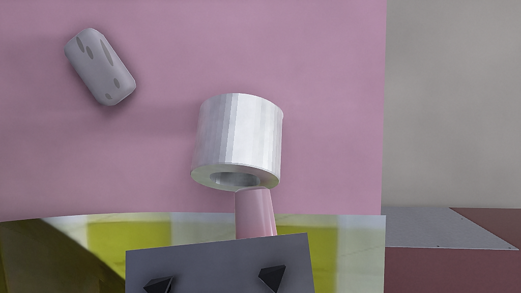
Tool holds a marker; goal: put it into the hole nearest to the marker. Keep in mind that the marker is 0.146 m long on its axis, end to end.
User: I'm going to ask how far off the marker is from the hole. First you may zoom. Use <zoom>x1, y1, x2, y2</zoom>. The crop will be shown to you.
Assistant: <zoom>190, 140, 320, 270</zoom>
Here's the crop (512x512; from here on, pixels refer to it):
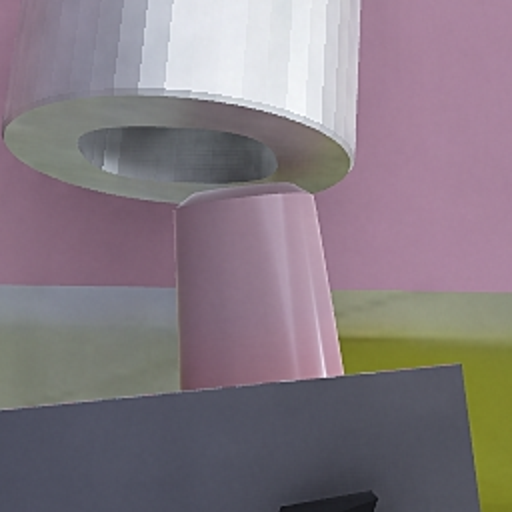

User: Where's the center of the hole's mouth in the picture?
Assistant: [178, 156]

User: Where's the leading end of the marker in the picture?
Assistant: [242, 191]

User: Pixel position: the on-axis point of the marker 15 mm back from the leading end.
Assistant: [256, 325]

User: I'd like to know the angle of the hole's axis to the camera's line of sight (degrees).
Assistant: 72°

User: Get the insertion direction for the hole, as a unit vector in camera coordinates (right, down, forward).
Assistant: [0.06, -0.91, 0.40]

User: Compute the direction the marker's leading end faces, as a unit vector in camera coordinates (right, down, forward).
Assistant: [-0.11, -0.96, 0.24]

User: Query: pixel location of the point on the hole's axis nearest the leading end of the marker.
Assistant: [176, 180]

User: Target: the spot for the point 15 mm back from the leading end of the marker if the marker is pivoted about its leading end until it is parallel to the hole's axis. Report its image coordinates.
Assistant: [232, 323]

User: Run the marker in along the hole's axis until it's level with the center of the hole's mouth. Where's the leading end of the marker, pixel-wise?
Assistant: [244, 167]

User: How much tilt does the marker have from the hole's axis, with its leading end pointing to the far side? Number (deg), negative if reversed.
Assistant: -9

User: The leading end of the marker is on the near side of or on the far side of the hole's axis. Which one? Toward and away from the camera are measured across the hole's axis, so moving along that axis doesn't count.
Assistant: Far side

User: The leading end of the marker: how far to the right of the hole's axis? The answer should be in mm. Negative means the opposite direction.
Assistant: +7.6

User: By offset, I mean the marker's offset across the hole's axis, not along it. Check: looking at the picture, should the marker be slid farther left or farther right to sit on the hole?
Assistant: Farther left

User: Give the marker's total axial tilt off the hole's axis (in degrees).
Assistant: 14°

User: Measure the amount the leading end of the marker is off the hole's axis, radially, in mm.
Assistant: 7.9 mm
